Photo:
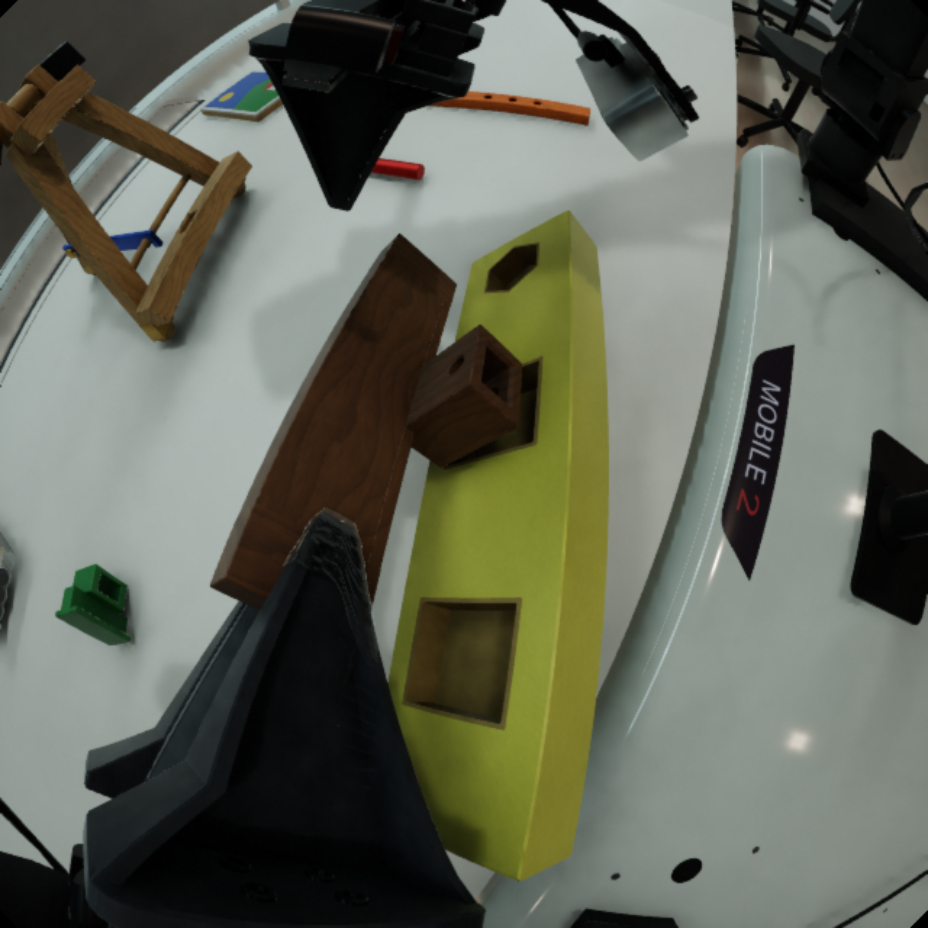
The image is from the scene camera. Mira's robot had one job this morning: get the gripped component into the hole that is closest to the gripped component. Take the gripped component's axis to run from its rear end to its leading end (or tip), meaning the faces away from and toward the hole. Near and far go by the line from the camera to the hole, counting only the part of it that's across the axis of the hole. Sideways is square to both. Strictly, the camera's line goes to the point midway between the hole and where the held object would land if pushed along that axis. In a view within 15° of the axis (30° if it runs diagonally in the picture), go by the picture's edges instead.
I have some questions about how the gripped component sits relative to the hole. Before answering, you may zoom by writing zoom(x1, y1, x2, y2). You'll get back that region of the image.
zoom(320, 210, 650, 540)
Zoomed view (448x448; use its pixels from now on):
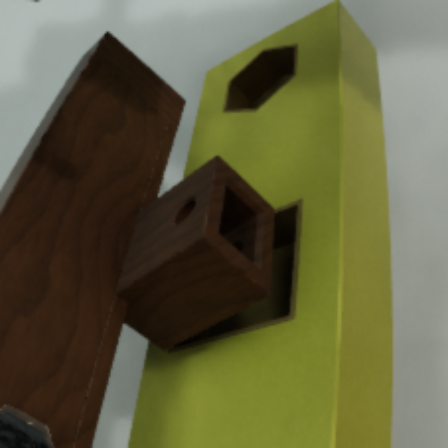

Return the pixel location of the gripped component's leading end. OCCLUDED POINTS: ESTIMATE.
[220, 279]

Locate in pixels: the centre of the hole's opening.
[234, 276]

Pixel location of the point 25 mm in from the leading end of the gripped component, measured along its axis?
[140, 214]

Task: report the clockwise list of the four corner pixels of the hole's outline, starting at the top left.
[191, 246], [297, 204], [289, 315], [172, 347]

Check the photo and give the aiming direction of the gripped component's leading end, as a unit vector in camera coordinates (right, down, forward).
[0.70, 0.51, 0.51]

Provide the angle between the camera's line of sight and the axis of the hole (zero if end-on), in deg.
52.1

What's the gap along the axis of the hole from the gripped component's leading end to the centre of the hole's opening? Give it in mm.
6 mm

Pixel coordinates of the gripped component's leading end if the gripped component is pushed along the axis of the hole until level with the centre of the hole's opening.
[235, 291]

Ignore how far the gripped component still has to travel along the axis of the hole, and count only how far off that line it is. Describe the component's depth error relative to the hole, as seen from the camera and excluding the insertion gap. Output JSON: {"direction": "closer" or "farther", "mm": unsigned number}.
{"direction": "closer", "mm": 4}

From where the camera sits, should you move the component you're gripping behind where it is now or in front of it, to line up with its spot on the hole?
Behind

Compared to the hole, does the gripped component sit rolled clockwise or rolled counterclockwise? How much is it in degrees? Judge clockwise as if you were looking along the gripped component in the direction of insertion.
8.7 deg counterclockwise

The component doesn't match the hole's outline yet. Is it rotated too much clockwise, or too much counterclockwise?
It's rotated too much counterclockwise.

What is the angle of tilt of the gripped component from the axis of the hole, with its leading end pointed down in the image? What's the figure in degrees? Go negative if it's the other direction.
2.2

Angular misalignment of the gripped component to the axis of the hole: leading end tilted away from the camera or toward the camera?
toward

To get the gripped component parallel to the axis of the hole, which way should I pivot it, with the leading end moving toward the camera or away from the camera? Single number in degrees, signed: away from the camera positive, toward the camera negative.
8.4

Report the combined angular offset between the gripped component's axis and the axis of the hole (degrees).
8.7
